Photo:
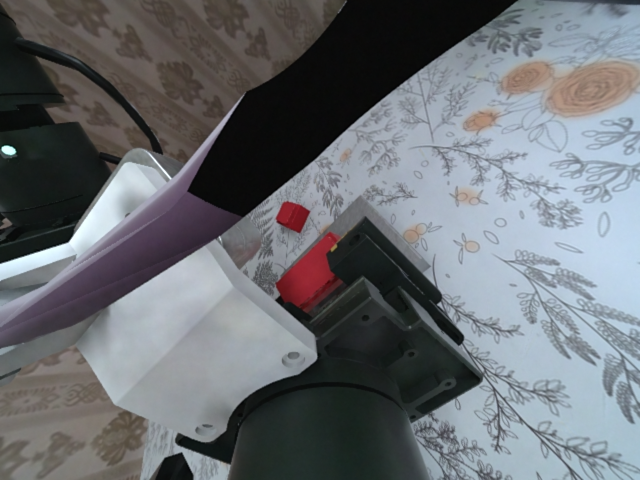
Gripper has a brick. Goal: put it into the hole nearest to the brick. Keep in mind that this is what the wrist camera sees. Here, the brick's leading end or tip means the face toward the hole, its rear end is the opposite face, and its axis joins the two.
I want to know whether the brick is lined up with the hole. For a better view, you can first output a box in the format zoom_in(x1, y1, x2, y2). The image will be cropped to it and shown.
zoom_in(230, 200, 370, 340)
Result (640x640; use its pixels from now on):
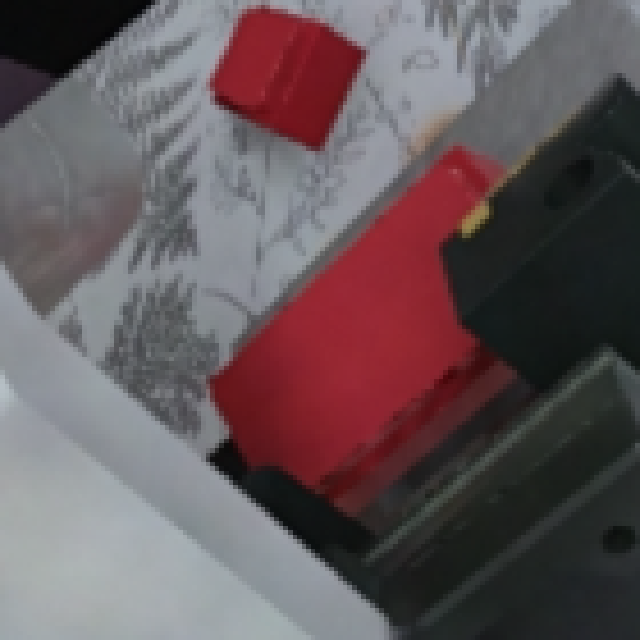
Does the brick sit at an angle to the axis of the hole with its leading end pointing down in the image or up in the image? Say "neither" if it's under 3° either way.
Up
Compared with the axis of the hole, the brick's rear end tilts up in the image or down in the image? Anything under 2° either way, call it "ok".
Down
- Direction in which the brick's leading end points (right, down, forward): [0.44, 0.14, 0.89]
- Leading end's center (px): (424, 340)
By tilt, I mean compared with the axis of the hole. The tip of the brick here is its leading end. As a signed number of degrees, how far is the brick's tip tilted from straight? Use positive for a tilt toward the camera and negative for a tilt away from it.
-16°
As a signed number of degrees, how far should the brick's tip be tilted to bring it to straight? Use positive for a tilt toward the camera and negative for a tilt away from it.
+16°
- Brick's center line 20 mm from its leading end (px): (372, 340)
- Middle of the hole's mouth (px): (466, 344)
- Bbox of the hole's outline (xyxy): [328, 174, 638, 517]
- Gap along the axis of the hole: 12.8 mm
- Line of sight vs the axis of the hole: 38°
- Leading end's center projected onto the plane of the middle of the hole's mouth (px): (465, 354)
